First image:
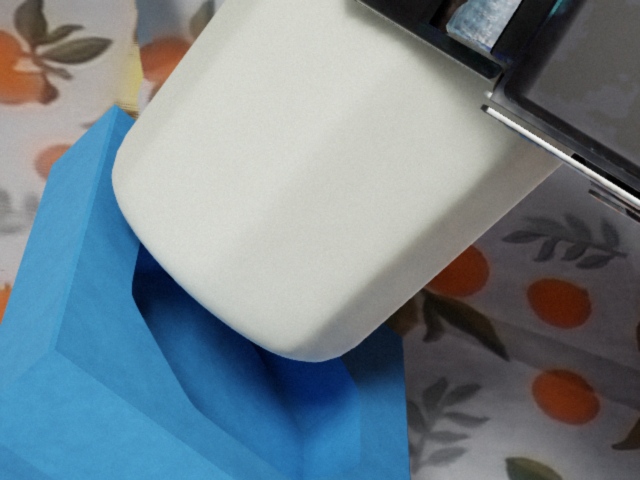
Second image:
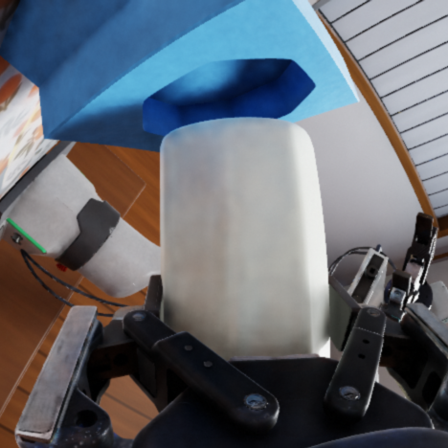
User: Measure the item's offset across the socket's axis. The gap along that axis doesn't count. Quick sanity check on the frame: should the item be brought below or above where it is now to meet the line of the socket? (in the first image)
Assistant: Below
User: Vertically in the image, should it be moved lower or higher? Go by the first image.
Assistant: Lower
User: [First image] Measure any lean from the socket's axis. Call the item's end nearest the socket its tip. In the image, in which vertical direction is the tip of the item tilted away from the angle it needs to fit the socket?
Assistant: Down
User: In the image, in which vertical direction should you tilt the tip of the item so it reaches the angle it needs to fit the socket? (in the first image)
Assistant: Up
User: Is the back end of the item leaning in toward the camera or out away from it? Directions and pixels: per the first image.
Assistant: away
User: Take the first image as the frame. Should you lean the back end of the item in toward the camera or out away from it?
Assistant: toward
